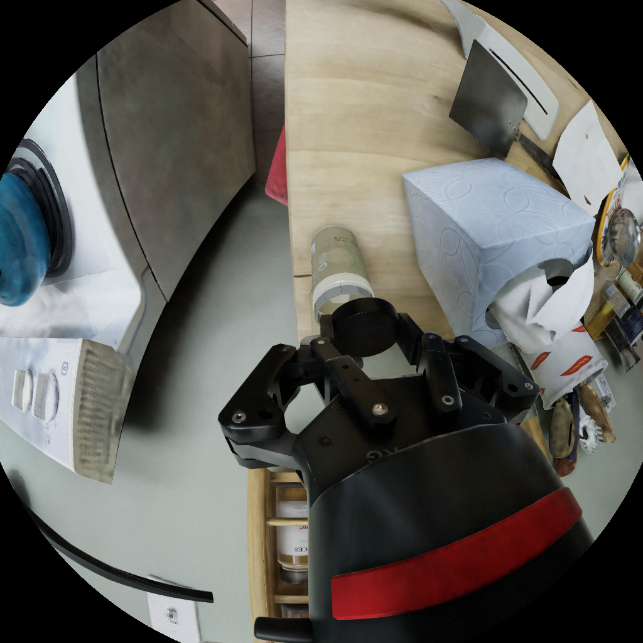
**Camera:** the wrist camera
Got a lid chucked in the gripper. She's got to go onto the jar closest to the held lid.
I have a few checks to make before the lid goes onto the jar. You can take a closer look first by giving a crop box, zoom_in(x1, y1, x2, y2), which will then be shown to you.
zoom_in(310, 270, 450, 410)
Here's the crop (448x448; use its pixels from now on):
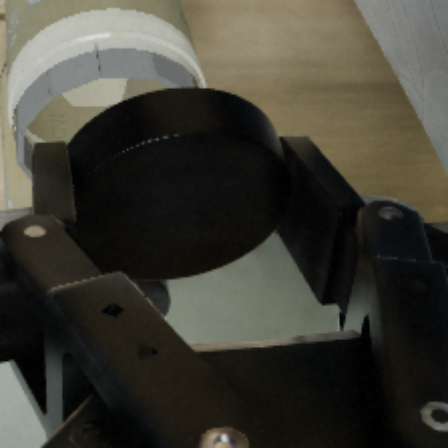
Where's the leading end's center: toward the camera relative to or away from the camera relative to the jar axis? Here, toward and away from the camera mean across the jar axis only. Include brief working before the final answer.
Leading end at (169, 170), jar at (114, 146)
Gap along the axis ≈ 5.8 mm
Pushed straight on, it lands at (165, 151)
Its miss has a component of 14.9 px away from the camera
Scale that way ≈ 2.95 px/mm
Offset = 14.9 / 2.95 = 5.1 mm
Answer: away
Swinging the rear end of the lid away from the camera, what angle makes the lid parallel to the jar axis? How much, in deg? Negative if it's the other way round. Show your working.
If it were straight, the lid would be seen about 50° from end-on
It's seen about 49° from end-on
Its rear end leans 50 - 49 = 1° toward the camera, so its leading end points away from the camera
Answer: 1
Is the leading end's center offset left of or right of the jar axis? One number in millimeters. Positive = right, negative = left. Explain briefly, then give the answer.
Leading end at (169, 170), jar at (114, 146)
Gap along the axis ≈ 5.8 mm
Pushed straight on, it lands at (165, 151)
Its miss has a component of 48.9 px right
Scale that way ≈ 4.42 px/mm
Offset = 48.9 / 4.42 = 11.1 mm
Answer: 11.1
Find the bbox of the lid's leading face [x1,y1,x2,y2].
[57, 86, 278, 239]
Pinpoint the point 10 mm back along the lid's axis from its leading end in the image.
(177, 204)
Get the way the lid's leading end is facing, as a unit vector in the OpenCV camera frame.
[-0.06, -0.73, 0.68]
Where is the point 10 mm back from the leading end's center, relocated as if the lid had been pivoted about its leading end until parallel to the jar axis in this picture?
(177, 205)
